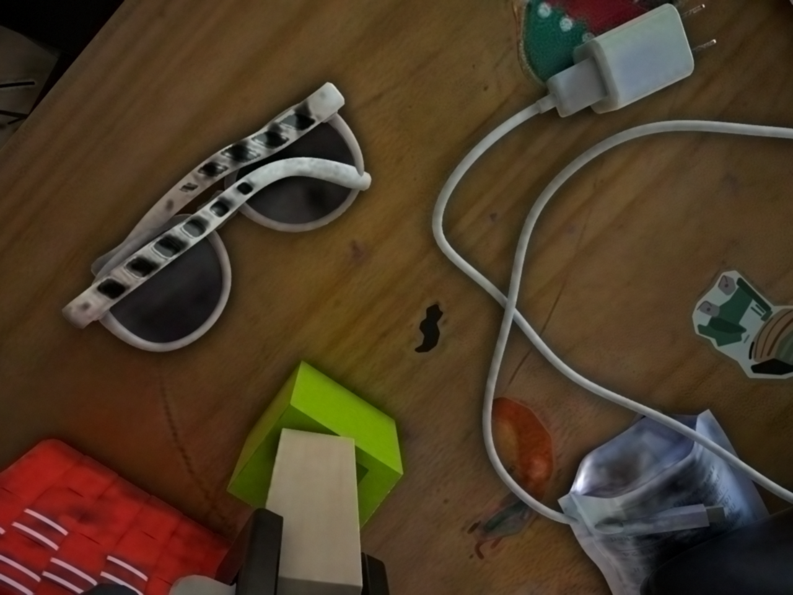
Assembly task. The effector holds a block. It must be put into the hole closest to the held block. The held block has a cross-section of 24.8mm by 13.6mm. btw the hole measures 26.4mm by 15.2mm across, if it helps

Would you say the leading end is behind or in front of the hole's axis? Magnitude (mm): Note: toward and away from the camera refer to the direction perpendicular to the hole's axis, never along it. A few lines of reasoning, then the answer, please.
Leading end at [315, 451], hole at [325, 467]
Gap along the axis ≈ 0.5 mm
Pushed straight in, it lands at [315, 450]
Its miss has a component of 16.0 px toward the viewer
Scale that way ≈ 2.67 px/mm
Offset = 16.0 / 2.67 = 6.0 mm
So: 6.0 mm in front

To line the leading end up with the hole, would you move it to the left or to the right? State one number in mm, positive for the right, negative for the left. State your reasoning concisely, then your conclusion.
Leading end at [315, 451], hole at [325, 467]
Gap along the axis ≈ 0.5 mm
Pushed straight in, it lands at [315, 450]
Its miss has a component of 12.2 px to the left
Scale that way ≈ 2.91 px/mm
Offset = 12.2 / 2.91 = 4.2 mm
So: 4.2

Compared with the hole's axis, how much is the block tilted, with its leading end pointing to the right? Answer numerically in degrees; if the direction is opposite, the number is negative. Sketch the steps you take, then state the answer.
Leading end at [315, 451]
50 mm back along its center line: [307, 539]
If it were straight, that would be at [303, 540]
The difference has a component of 4.7 px to the right
At about 3.85 px/mm, that's 4.7 / 3.85 = 1.2 mm
Its back end leans asin(1.2 / 50) = 1° that way, so its leading end points to the left
So: -1

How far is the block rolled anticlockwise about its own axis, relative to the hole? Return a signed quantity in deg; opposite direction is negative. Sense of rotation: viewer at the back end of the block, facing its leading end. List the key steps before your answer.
Across its leading end, its midline runs from [278, 445] to [350, 456]
Matched to the hole, that would run from [284, 432] to [344, 469]
So it's rolled about 24° anticlockwise
So: 24

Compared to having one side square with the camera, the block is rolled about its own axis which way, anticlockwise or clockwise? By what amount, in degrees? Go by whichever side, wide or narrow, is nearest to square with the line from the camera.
6 degrees clockwise

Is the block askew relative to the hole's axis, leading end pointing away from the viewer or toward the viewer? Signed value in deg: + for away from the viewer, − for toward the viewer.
0
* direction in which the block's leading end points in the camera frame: [-0.09, -0.21, 0.97]
